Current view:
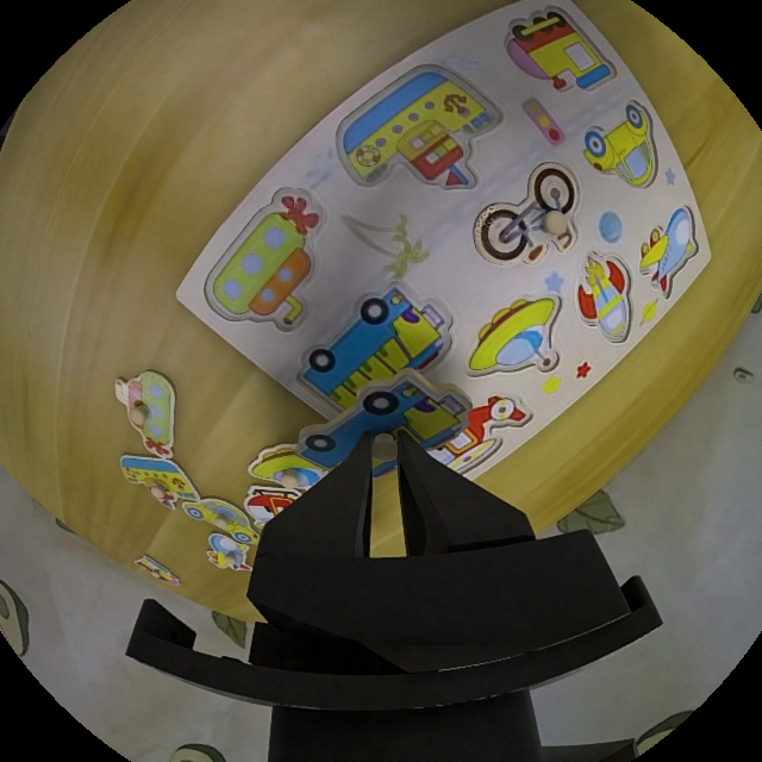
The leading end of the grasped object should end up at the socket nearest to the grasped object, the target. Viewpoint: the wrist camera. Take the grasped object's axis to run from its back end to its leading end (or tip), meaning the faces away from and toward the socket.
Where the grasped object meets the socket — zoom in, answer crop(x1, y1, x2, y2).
crop(200, 230, 530, 560)
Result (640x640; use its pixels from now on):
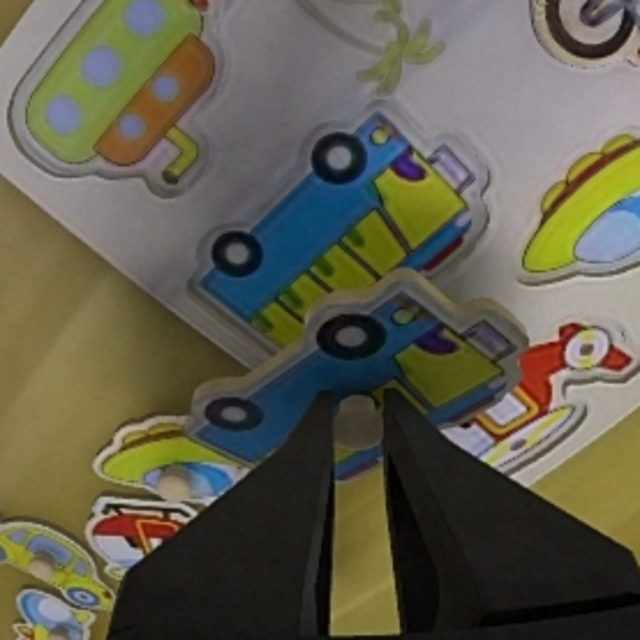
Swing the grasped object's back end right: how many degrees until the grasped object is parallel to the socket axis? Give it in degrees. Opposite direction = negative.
2
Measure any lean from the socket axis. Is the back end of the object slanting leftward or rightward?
It slants leftward.
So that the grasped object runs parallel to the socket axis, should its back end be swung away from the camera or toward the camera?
Toward
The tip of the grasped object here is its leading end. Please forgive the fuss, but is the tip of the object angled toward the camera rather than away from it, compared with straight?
Yes
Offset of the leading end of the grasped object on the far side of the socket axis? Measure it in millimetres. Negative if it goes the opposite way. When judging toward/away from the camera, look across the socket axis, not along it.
22
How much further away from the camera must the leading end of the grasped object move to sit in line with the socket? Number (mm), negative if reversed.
-22
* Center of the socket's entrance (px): (343, 243)
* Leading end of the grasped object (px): (354, 390)
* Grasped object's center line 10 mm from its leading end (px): (356, 427)
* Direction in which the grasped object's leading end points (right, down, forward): [-0.04, -0.69, 0.73]
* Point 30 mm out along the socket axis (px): (350, 301)
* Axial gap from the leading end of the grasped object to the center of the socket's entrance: 32 mm
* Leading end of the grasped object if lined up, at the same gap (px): (350, 306)
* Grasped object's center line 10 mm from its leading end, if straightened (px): (357, 419)
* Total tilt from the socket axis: 15°
